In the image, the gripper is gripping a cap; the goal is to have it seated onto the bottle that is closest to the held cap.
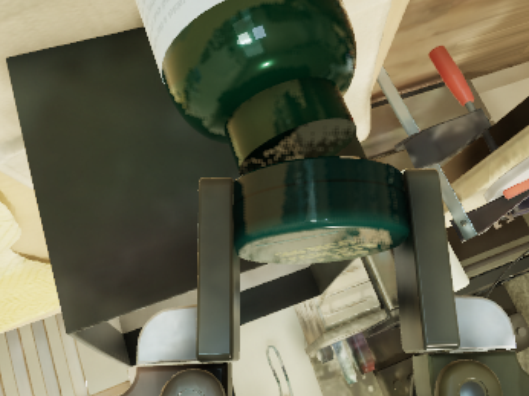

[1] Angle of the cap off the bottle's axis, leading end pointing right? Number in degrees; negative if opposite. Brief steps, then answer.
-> Leading end at [315, 186]
10 mm back along its center line: [319, 229]
If it were straight, that would be at [331, 226]
The difference has a component of 12.9 px left
At about 4.5 px/mm, that's 12.9 / 4.5 = 2.9 mm
Its tail end leans asin(2.9 / 10) = 17° that way, so its leading end points right
So: 17
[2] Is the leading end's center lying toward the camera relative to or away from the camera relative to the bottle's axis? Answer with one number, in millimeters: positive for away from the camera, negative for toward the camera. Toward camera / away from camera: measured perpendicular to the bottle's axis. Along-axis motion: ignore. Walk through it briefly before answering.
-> Leading end at [315, 186], bottle at [298, 152]
Gap along the axis ≈ 10.8 mm
Pushed straight on, it lands at [298, 146]
Its miss has a component of 6.0 px toward the camera
Scale that way ≈ 1.48 px/mm
Offset = 6.0 / 1.48 = 4.1 mm
So: -4.1
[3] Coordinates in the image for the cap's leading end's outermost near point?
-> [303, 156]
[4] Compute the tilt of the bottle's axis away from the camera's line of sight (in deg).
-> 70°
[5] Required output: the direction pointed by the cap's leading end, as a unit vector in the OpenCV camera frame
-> [-0.07, -0.93, 0.36]
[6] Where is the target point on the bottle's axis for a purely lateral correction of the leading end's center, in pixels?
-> [315, 192]
